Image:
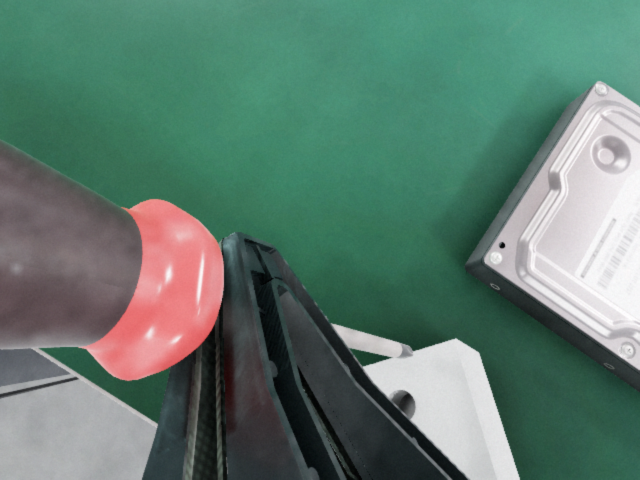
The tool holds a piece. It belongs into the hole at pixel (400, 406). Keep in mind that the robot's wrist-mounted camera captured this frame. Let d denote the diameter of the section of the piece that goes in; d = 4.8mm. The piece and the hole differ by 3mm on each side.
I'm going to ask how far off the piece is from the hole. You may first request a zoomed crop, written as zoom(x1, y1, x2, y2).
zoom(300, 280, 480, 460)
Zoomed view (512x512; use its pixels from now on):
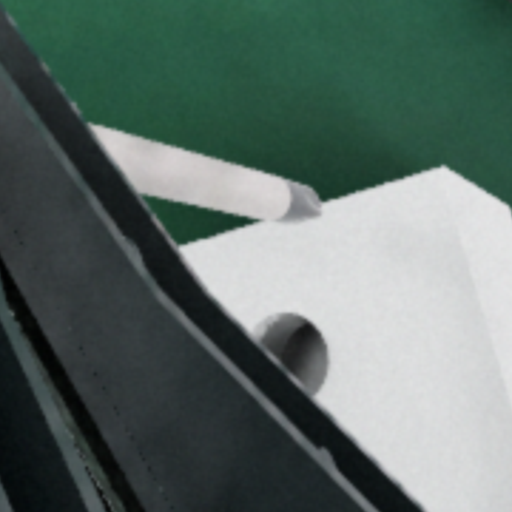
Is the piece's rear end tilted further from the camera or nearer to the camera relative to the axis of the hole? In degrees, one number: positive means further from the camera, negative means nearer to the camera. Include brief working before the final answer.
If it were straight, the piece would be seen about 20° from end-on
It's seen about 22° from end-on
Its rear end leans 22 - 20 = 2° further from the camera, so its leading end points nearer to the camera
Answer: 2
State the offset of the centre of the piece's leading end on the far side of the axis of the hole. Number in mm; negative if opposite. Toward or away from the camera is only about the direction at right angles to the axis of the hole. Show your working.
Leading end at x=318, y=210, hole at x=285, y=358
Gap along the axis ≈ 12.2 mm
Pushed straight in, it lands at x=351, y=224
Its miss has a component of 34.3 px nearer to the camera
Scale that way ≈ 8.04 px/mm
Offset = 34.3 / 8.04 = 4.3 mm
Answer: -4.3
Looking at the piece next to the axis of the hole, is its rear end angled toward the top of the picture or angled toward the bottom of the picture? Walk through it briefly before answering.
Leading end at x=318, y=210
30 mm back along its center line: x=204, y=179
If it were straight, that would be at x=217, y=168
The difference has a component of 13.2 px toward the bottom of the picture
At about 10.33 px/mm, that's 13.2 / 10.33 = 1.3 mm
Its rear end leans asin(1.3 / 30) = 2° that way, so its leading end points toward the top of the picture
Answer: Down
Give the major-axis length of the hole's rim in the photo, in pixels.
94 px
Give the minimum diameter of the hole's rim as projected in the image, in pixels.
84 px
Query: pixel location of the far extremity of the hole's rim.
x=244, y=345
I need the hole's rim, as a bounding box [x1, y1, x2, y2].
[244, 312, 328, 405]
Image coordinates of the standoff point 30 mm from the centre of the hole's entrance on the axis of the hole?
x=185, y=342
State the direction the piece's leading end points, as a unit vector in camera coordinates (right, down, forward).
[0.51, 0.28, 0.81]
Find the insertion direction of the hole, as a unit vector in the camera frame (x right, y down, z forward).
[0.47, 0.31, 0.82]
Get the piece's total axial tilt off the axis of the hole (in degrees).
3°
